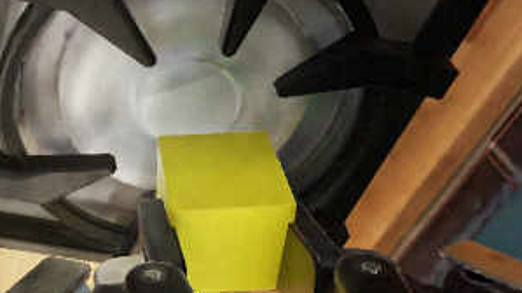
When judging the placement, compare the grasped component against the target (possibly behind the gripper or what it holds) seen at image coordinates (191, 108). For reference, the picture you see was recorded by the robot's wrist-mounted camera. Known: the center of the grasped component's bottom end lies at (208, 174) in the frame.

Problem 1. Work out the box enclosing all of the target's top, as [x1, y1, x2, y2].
[142, 66, 239, 147]
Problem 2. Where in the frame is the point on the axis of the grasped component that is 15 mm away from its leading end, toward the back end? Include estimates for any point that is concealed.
(218, 211)
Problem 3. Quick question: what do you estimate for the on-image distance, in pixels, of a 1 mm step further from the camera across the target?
2.7
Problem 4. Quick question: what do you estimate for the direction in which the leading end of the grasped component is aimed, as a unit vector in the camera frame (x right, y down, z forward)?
[-0.06, -0.57, 0.82]
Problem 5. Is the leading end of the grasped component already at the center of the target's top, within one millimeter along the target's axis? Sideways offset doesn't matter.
no
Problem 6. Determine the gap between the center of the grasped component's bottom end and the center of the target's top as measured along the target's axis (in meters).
0.0222
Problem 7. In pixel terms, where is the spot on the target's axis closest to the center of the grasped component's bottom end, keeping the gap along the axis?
(204, 154)
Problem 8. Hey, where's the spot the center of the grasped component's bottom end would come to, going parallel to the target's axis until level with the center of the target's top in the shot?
(195, 127)
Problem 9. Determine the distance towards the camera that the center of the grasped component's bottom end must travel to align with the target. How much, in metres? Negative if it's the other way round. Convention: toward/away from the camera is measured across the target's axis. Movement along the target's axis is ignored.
0.0072
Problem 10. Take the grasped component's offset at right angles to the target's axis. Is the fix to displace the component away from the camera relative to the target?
No
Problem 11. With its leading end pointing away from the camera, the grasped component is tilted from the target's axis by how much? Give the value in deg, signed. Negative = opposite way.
-0.6
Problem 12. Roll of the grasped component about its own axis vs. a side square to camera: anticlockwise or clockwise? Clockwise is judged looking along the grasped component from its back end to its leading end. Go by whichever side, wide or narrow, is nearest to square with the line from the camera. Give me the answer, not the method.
clockwise
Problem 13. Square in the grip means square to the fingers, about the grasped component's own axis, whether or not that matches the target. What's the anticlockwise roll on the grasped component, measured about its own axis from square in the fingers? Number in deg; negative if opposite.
0.9
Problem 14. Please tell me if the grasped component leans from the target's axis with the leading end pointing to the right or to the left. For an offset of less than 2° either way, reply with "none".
none
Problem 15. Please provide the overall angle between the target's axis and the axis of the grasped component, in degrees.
1.3
